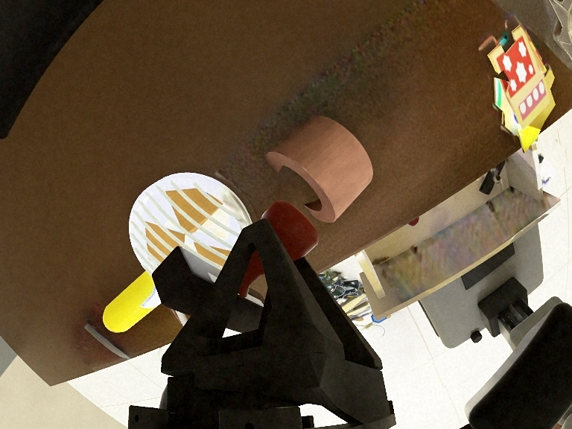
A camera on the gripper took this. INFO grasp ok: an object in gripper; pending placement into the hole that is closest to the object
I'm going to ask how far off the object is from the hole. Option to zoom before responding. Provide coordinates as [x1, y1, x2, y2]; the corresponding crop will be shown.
[240, 130, 440, 330]
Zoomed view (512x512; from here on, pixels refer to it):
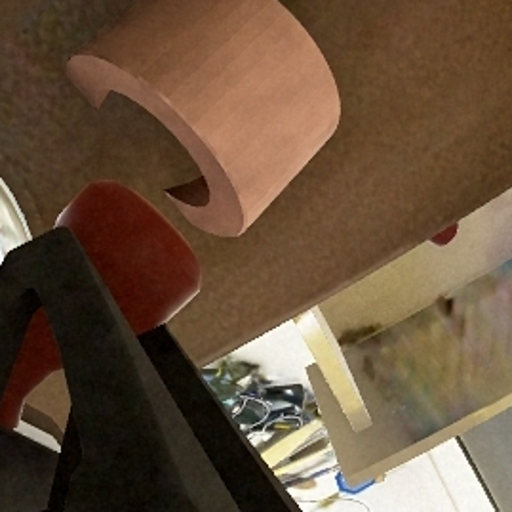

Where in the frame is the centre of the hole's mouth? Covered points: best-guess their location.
(150, 149)

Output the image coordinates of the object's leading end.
(161, 219)

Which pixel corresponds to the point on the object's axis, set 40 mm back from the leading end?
(25, 357)

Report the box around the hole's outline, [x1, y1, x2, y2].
[94, 89, 210, 207]

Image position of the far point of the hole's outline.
(136, 167)

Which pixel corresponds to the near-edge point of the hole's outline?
(167, 128)

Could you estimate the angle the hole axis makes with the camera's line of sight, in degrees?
72°

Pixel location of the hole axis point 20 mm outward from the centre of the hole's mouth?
(86, 212)

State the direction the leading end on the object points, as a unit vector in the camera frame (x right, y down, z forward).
[0.70, -0.71, 0.06]

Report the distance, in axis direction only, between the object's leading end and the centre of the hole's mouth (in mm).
11 mm

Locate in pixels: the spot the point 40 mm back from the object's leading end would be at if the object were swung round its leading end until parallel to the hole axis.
(23, 359)

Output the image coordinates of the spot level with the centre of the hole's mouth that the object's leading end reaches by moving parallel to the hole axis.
(197, 182)

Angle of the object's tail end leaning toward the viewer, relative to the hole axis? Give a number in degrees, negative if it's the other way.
-9

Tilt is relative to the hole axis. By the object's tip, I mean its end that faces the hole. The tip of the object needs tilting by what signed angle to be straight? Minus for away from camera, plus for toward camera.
-9°

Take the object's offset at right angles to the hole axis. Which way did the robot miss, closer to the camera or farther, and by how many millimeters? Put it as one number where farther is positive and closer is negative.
-7 mm

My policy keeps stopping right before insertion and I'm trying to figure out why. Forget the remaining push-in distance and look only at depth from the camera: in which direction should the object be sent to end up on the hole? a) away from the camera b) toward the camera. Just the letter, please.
a
